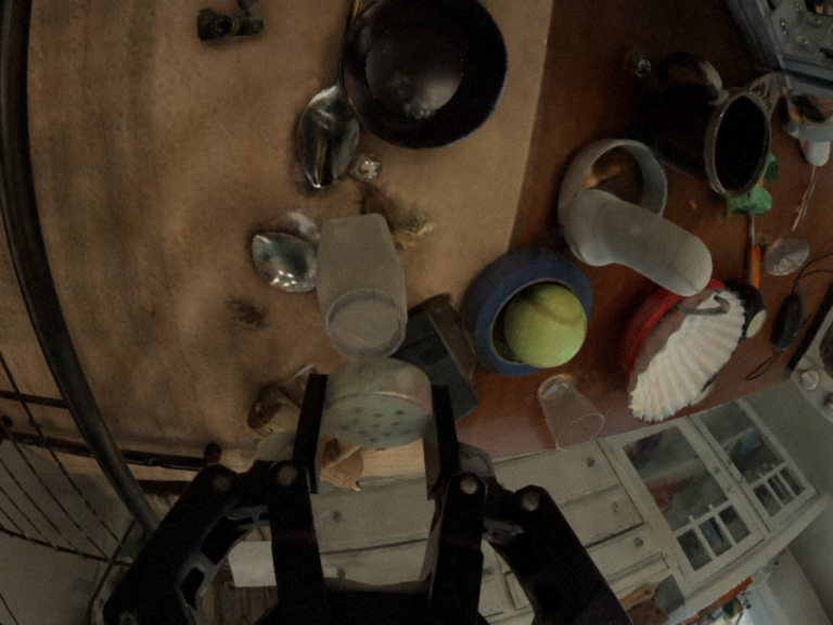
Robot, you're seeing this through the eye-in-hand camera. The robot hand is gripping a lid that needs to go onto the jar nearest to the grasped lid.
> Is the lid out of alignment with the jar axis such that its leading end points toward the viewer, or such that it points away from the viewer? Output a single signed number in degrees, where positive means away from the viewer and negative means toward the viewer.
-9

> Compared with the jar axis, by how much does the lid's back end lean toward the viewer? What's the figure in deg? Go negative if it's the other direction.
-9

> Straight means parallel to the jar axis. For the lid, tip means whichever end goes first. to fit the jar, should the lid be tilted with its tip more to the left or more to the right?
left

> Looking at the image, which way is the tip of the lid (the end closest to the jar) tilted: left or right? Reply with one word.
right

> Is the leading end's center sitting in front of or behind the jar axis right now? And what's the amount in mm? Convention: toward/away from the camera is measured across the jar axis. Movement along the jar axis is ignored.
In front, 0.1 mm

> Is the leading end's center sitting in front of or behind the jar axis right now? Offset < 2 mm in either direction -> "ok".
ok

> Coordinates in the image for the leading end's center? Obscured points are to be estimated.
(376, 389)

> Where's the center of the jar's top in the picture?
(367, 333)

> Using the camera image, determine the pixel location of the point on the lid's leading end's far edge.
(382, 417)

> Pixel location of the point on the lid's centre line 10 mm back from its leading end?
(376, 411)

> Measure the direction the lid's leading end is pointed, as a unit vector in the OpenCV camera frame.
[-0.05, -0.68, 0.73]

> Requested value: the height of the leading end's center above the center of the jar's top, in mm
36.5 mm

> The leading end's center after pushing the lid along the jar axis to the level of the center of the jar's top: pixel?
(367, 333)
